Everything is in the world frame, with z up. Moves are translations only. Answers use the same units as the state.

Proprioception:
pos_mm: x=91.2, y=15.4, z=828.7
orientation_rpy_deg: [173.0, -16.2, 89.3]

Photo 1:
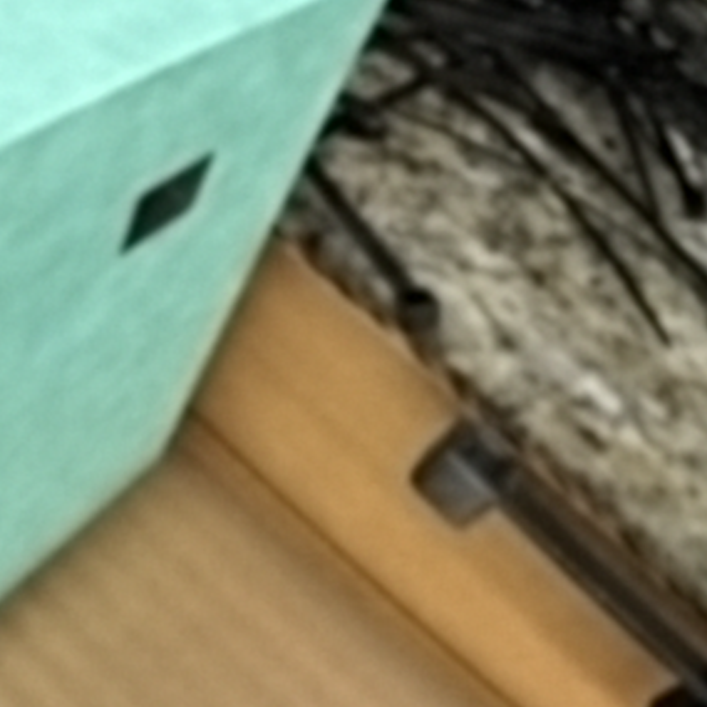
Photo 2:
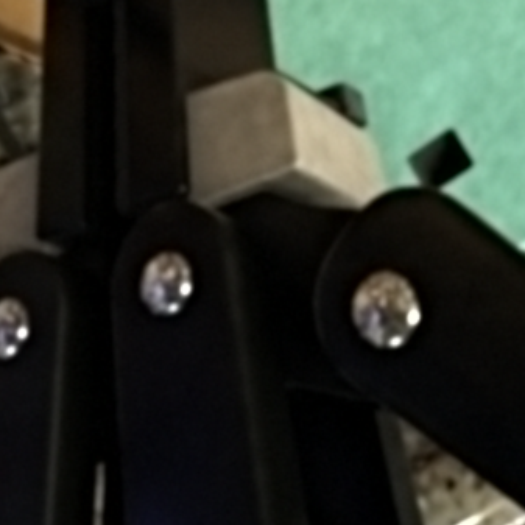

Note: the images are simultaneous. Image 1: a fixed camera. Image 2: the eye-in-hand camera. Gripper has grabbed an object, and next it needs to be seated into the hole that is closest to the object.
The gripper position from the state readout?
x=91.2, y=15.4, z=828.7
